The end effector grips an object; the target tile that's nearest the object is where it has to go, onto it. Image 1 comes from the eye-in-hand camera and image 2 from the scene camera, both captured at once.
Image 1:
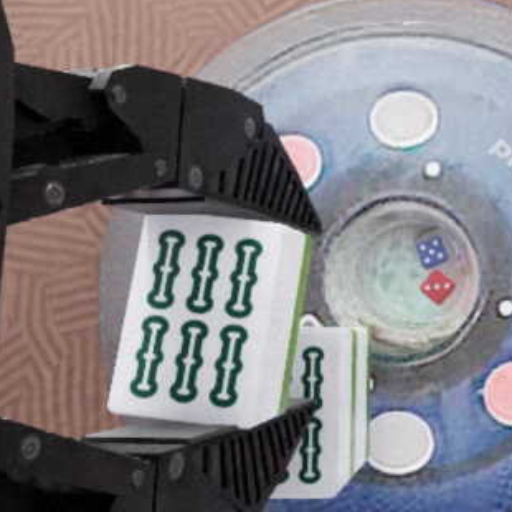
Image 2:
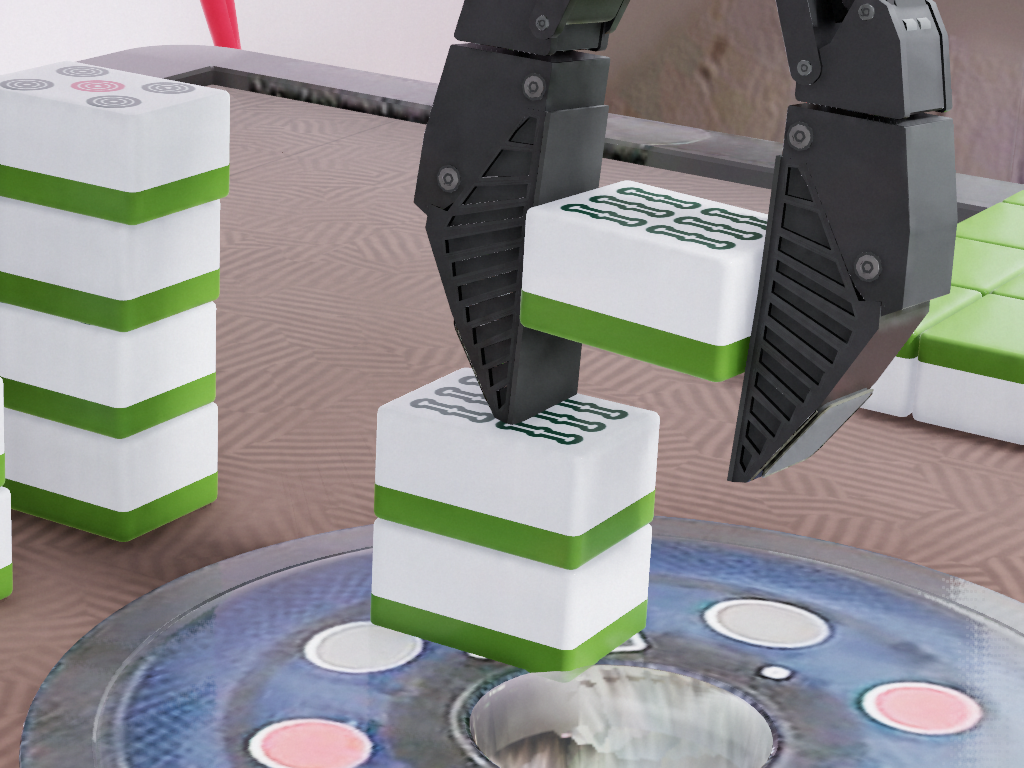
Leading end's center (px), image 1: x=237, y=316
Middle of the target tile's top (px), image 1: x=279, y=414
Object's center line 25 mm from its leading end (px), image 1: x=196, y=316
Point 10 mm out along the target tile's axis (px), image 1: x=267, y=420
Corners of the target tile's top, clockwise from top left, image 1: x=225, y=331, x=340, y=330, x=336, y=500, x=216, y=500
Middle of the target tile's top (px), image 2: x=519, y=408
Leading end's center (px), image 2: x=665, y=336
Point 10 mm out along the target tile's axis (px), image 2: x=521, y=363
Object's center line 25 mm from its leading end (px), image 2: x=674, y=217
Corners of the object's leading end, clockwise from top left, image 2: x=514, y=326, x=617, y=290, x=816, y=345, x=718, y=386
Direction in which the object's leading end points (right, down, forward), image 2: [-0.05, 0.94, 0.33]
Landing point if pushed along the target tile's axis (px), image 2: x=658, y=431
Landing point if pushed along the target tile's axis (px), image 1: x=264, y=315
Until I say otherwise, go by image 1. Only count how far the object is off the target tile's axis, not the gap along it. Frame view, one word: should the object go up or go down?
down
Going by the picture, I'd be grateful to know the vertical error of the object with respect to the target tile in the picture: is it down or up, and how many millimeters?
Up, 30.3 mm
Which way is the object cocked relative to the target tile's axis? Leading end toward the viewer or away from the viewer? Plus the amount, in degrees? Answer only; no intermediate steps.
0 degrees
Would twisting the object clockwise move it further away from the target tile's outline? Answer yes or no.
Yes
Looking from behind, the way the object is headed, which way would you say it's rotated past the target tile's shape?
Clockwise.
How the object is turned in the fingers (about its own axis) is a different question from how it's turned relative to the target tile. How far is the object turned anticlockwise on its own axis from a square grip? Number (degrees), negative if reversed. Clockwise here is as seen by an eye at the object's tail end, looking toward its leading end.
-7
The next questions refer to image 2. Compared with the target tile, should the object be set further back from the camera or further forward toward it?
Further back
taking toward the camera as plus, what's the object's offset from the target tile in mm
+8.9 mm
